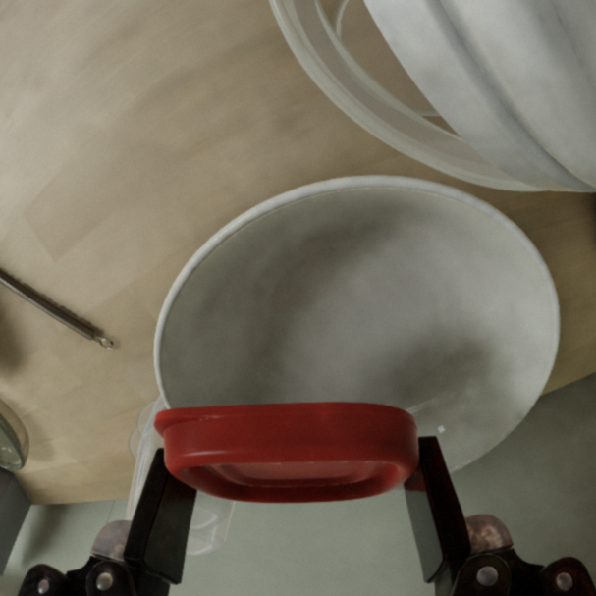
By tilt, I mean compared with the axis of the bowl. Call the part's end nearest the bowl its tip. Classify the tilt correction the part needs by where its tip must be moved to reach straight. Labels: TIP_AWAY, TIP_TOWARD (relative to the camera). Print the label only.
TIP_AWAY
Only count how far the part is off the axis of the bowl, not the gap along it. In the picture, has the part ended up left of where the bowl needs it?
Yes
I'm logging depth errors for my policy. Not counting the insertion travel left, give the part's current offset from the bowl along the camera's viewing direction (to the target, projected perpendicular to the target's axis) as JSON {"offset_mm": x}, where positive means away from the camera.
{"offset_mm": -4.2}
